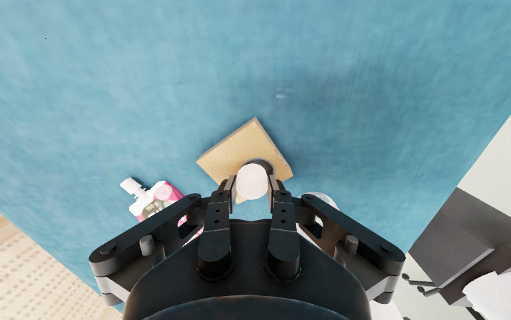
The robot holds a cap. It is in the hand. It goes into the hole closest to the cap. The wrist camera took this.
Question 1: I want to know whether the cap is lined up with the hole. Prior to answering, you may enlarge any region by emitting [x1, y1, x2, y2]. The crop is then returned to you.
[200, 110, 300, 210]
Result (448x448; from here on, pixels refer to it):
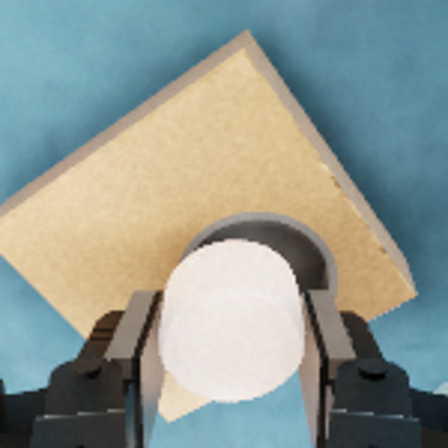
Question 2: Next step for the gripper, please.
Swing the cap's rear end 3.6 deg left, pivoting on its leading end. Shift the cap 6.0 mm right and 2.3 mm away from the camera. Then push it straight in.
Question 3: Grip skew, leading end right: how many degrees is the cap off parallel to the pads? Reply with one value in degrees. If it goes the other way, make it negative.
-0.6
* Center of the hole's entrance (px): x=256, y=283
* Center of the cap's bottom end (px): x=231, y=295
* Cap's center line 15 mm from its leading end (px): x=231, y=334
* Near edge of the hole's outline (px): x=262, y=218
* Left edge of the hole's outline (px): x=183, y=276
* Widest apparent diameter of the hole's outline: 145 px
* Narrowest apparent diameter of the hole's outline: 121 px
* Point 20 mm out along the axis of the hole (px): x=253, y=330
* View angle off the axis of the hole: 33.7 deg
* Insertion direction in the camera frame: [0.04, -0.48, 0.88]
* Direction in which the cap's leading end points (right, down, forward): [-0.02, -0.48, 0.87]
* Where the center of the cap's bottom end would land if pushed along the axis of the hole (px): x=234, y=273
